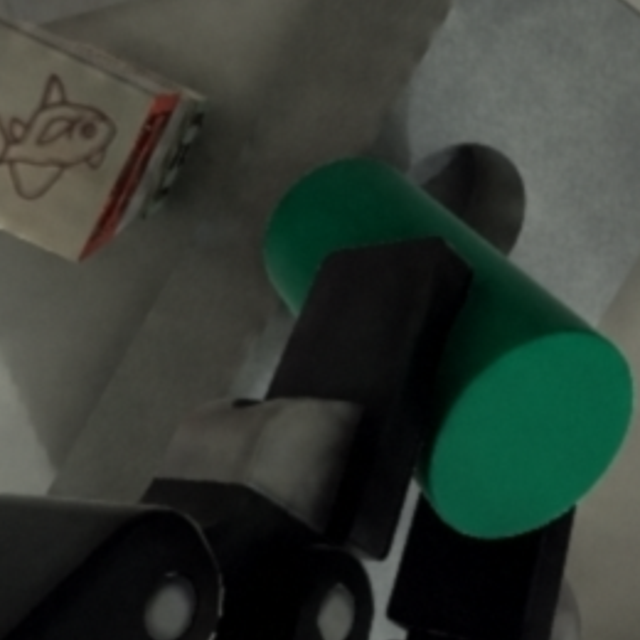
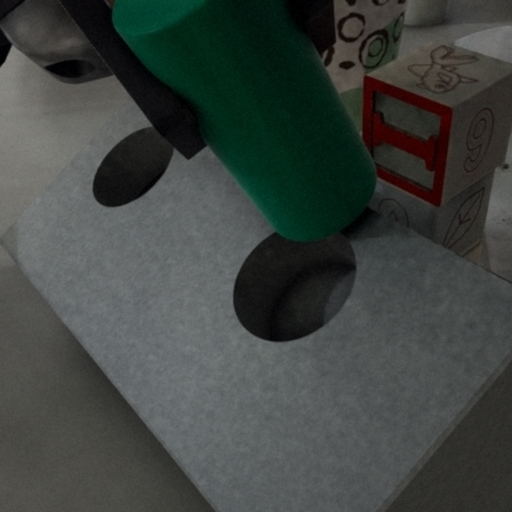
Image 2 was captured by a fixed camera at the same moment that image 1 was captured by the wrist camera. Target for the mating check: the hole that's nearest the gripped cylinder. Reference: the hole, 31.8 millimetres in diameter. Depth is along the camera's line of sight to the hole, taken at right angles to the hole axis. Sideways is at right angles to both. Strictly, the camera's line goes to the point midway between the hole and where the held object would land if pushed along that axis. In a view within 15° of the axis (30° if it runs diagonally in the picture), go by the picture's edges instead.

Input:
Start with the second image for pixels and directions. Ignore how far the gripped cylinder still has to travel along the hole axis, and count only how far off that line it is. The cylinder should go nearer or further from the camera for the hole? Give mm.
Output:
Nearer, 14.7 mm.

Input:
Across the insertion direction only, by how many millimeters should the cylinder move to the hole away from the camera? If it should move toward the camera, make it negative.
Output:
-14.7 mm

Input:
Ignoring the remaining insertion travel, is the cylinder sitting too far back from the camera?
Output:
Yes.

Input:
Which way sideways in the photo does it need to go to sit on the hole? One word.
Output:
left
